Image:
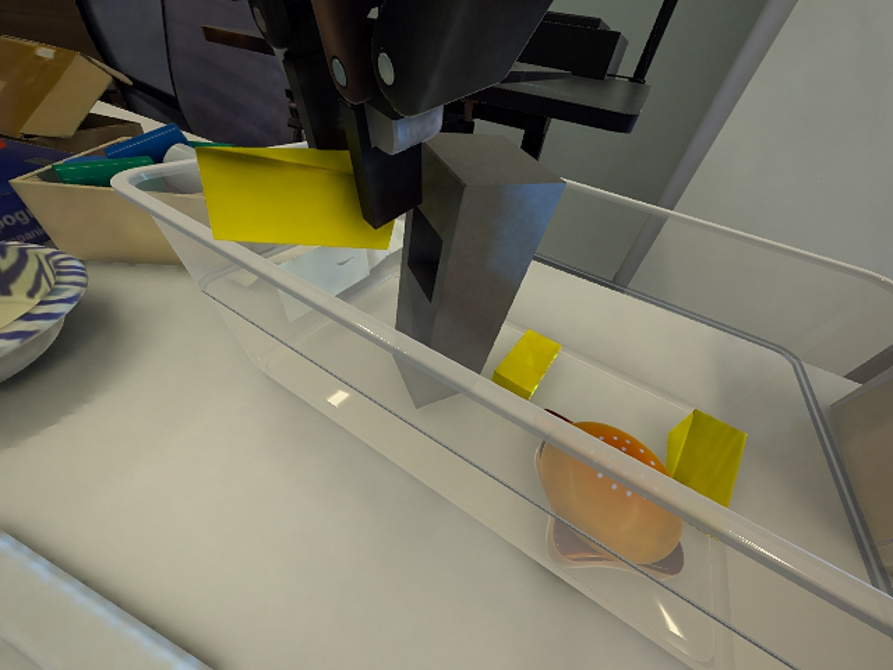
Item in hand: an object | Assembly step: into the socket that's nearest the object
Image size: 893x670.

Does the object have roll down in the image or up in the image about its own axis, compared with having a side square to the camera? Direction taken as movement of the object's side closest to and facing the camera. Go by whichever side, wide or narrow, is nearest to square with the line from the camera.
down
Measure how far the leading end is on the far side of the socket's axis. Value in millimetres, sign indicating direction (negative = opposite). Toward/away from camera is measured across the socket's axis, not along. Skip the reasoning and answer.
-1.4
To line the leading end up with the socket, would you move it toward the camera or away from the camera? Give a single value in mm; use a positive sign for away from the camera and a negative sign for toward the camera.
1.4
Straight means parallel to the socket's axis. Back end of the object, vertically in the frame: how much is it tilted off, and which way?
9°, up
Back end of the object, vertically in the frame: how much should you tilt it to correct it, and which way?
9°, down
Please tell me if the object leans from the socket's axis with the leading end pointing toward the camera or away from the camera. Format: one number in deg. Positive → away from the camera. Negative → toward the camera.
2
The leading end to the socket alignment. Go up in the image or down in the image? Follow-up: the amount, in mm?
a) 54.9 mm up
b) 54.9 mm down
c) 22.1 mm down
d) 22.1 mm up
c
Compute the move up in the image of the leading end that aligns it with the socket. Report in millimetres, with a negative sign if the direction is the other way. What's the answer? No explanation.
-22.1
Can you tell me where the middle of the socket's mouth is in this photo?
(422, 254)
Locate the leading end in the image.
(387, 201)
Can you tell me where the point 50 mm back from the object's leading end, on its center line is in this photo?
(237, 181)
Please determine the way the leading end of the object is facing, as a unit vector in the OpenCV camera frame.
[0.88, -0.07, 0.48]
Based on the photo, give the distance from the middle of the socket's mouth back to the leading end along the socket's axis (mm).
13.3 mm
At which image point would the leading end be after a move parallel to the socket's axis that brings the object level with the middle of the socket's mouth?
(418, 199)
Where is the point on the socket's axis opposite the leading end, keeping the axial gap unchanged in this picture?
(393, 258)
